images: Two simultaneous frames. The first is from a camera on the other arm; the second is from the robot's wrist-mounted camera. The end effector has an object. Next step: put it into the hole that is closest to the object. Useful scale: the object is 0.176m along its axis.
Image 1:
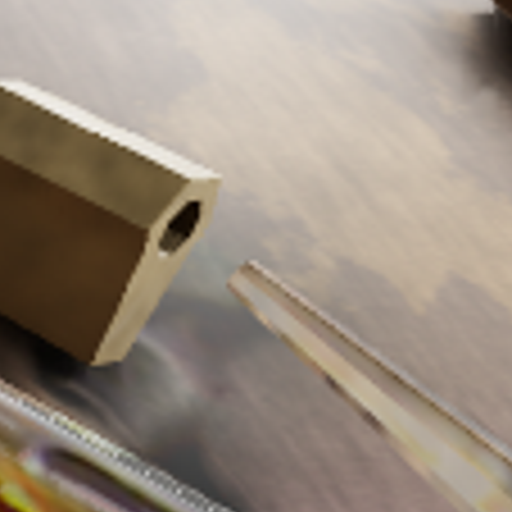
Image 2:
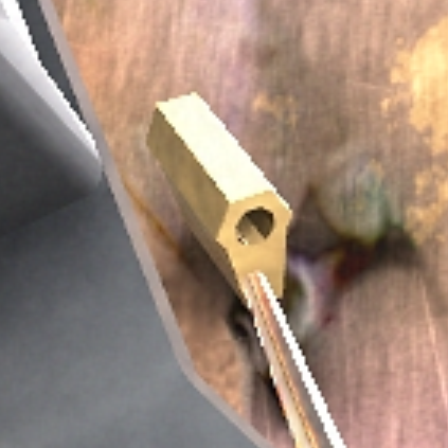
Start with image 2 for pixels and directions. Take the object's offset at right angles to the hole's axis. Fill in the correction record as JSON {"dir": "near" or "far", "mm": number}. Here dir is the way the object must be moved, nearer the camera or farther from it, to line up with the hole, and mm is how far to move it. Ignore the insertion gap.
{"dir": "far", "mm": 3.7}
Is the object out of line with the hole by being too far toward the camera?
Yes
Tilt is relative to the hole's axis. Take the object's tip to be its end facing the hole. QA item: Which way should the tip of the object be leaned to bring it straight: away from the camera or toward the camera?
The tip should be leaned 4° away from the camera.
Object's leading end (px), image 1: (241, 275)
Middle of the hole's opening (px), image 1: (180, 228)
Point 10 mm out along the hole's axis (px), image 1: (230, 254)
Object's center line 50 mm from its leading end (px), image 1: (479, 475)
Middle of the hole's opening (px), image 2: (255, 226)
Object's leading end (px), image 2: (253, 279)
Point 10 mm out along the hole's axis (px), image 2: (273, 250)
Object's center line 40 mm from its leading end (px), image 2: (306, 414)
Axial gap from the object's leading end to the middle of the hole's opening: 16.9 mm
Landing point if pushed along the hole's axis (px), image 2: (222, 238)
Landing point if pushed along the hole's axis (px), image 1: (154, 230)
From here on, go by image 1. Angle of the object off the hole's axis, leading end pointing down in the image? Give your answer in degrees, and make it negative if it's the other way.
-11
